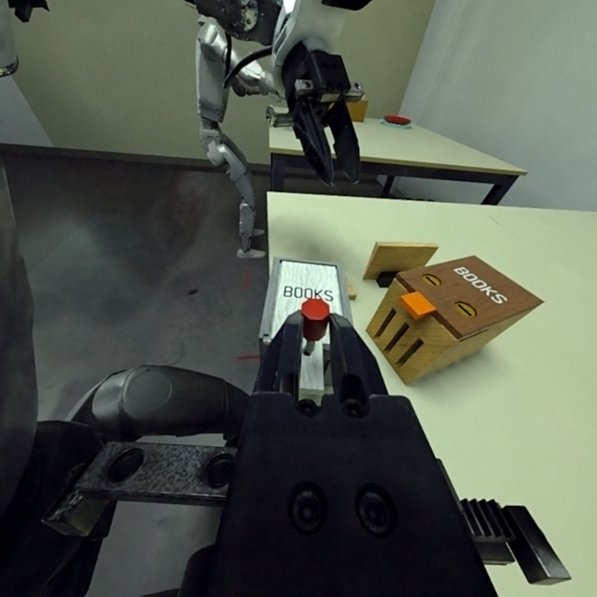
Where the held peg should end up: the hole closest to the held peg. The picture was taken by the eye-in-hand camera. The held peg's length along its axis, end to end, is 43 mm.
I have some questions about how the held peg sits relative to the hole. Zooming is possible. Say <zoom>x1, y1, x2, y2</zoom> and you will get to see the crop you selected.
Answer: <zoom>270, 300, 370, 400</zoom>
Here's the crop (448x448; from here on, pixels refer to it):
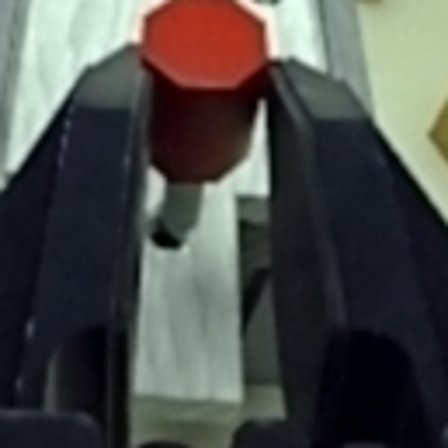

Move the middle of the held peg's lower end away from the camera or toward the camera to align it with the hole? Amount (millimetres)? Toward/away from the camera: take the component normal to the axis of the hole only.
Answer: away, 6.8 mm

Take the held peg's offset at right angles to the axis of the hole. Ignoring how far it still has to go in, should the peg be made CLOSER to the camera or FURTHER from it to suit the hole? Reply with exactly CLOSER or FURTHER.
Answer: FURTHER

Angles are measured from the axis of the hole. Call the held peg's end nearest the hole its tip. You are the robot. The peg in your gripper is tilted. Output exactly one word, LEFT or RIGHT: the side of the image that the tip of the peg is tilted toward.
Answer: RIGHT

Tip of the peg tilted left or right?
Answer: Right
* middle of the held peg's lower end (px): [178, 228]
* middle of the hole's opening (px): [169, 228]
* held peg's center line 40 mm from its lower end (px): [203, 52]
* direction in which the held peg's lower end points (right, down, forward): [-0.04, 0.70, 0.72]
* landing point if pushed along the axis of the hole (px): [167, 267]
